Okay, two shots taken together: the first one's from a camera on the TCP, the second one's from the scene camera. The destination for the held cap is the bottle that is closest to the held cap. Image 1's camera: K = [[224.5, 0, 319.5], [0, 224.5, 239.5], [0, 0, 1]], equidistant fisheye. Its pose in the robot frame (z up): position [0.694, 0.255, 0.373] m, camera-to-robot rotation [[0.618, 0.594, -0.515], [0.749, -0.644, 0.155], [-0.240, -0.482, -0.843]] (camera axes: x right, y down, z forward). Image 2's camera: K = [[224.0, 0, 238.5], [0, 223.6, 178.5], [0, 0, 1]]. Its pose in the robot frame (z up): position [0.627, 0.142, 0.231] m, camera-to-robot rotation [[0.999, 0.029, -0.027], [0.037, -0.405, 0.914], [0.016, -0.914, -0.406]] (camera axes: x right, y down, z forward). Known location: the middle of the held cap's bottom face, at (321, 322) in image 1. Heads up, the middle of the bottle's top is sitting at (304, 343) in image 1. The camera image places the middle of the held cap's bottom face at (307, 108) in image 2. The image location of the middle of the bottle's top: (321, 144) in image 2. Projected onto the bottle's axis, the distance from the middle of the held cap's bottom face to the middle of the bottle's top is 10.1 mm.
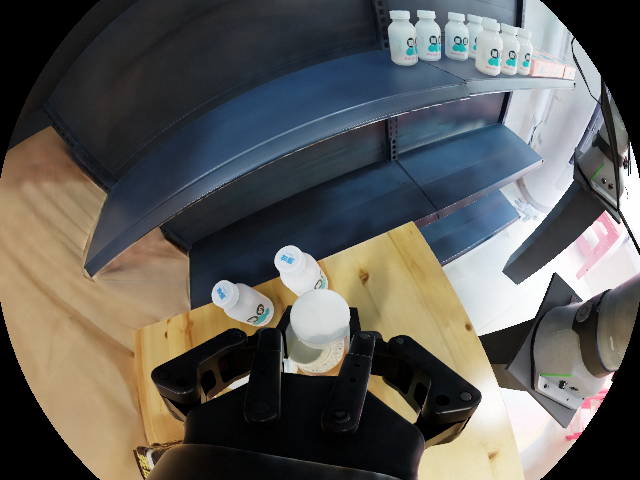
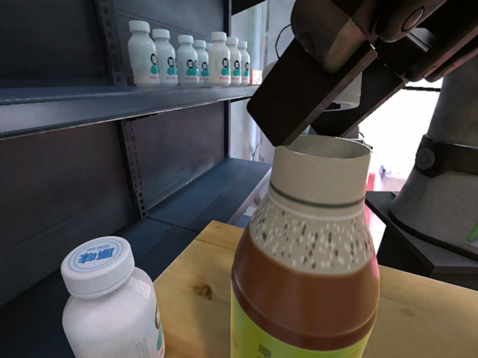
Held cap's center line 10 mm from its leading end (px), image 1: (320, 317)
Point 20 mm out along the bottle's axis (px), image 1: (294, 342)
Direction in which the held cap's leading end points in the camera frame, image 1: [0.08, 0.63, 0.77]
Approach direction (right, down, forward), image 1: [0.24, 0.48, 0.84]
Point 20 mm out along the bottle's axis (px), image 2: (332, 83)
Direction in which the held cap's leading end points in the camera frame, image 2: [0.00, 0.98, 0.19]
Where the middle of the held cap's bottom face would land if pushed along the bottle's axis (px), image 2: (304, 132)
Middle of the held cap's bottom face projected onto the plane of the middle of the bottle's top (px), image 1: (324, 324)

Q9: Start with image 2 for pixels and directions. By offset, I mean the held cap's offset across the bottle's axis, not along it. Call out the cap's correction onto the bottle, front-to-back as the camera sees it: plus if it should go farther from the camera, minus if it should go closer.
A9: -20.0 mm

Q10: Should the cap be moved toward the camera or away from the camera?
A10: toward the camera

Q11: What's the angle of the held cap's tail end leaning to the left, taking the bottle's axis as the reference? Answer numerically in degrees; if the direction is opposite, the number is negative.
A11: 5

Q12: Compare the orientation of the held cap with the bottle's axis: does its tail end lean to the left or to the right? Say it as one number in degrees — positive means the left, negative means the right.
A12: 5

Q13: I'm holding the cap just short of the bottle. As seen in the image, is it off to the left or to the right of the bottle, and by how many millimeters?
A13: To the left, 7.3 mm

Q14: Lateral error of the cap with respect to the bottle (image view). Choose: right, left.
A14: Left

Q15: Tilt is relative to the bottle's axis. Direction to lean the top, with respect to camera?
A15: Toward the camera.

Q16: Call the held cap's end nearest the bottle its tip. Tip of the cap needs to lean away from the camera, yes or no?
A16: Yes

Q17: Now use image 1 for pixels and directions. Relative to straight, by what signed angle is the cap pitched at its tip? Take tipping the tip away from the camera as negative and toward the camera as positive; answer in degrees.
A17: -5°

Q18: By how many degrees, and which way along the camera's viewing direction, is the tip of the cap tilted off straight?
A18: 5° away from the camera
